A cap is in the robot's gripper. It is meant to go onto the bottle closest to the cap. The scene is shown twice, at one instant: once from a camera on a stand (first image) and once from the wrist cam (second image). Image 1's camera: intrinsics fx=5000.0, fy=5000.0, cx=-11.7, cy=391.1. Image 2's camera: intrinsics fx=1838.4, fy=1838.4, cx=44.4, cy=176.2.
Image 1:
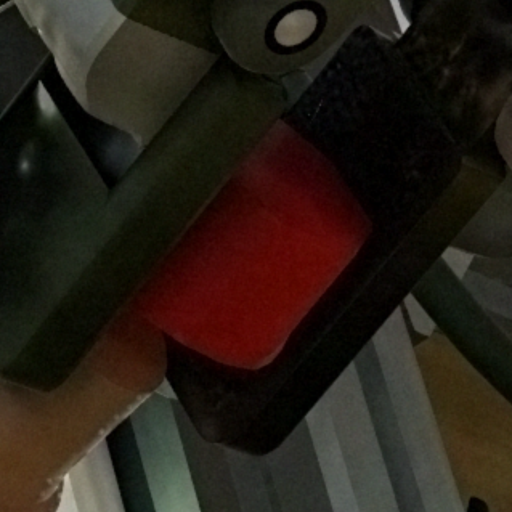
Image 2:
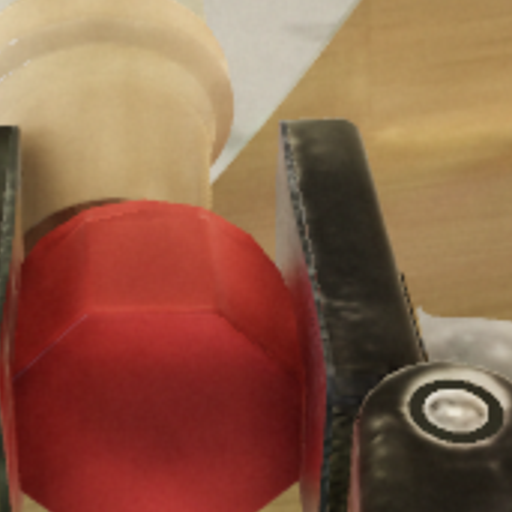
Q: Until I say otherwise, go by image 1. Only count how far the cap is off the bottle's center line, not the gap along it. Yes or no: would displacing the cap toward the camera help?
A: Yes

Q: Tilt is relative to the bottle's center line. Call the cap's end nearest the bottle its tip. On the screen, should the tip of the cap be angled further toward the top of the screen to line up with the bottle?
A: Yes

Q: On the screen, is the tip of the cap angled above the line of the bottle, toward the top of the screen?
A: No

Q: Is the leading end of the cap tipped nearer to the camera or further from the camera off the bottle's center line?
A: nearer
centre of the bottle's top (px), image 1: [102, 310]
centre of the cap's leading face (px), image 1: [169, 279]
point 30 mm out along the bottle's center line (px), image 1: [343, 133]
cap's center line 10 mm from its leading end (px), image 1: [234, 198]
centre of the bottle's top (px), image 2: [109, 270]
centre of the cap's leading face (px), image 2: [147, 321]
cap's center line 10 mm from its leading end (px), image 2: [151, 395]
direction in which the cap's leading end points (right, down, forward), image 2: [0.01, -0.51, 0.86]
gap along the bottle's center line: 6.3 mm
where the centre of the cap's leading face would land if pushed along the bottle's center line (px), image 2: [139, 265]
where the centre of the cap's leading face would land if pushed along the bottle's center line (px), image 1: [120, 315]

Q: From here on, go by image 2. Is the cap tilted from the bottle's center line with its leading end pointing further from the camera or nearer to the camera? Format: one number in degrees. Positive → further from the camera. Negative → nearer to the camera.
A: 15

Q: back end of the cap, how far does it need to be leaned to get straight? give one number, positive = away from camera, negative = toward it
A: +15°
